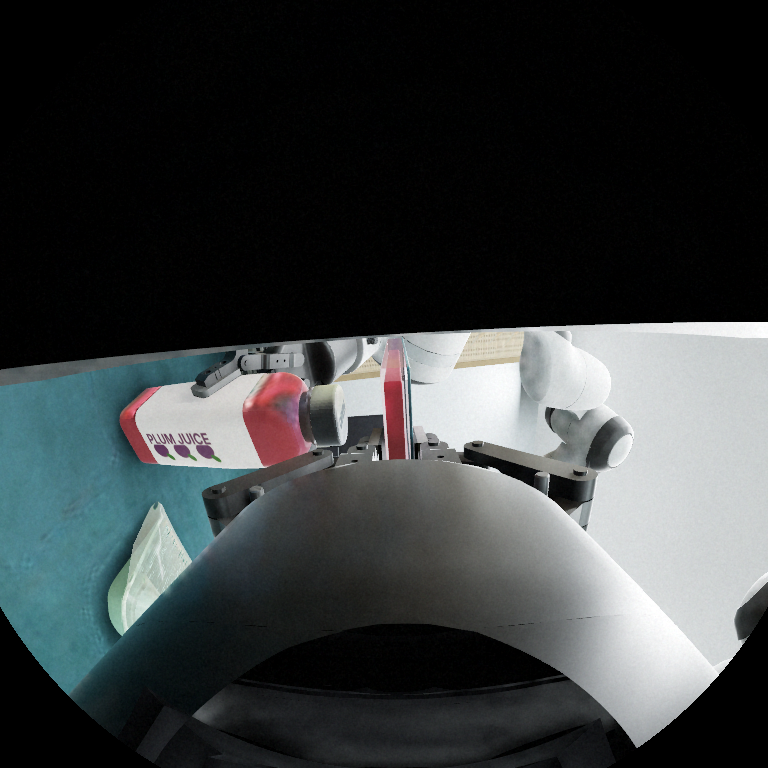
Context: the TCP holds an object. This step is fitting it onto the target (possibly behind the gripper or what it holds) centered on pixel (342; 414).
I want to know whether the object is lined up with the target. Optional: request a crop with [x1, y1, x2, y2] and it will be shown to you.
[270, 320, 540, 590]
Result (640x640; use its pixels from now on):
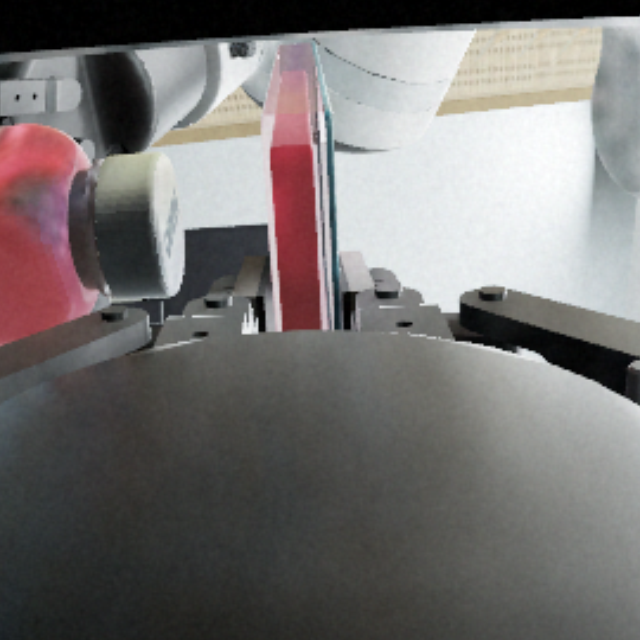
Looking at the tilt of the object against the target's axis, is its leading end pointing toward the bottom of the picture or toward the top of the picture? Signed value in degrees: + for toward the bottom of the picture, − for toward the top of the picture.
-1
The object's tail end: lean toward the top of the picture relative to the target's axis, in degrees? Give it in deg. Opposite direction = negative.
-1
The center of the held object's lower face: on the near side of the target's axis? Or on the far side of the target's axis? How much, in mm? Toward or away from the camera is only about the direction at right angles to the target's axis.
Hard to tell from this view: probably between 6.0 mm to the near side and 11.0 mm to the far side. A closer look or another angle would help.
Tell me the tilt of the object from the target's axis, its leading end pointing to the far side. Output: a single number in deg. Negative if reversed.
0
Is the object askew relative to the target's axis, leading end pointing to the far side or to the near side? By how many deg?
0°
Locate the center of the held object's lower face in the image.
x=281, y=217
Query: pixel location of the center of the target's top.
x=172, y=224
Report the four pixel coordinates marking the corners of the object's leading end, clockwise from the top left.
x=277, y=44, x=291, y=265, x=286, y=480, x=259, y=117
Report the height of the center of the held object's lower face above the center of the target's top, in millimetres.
32.1
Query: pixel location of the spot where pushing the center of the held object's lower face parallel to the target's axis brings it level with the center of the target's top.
x=172, y=225
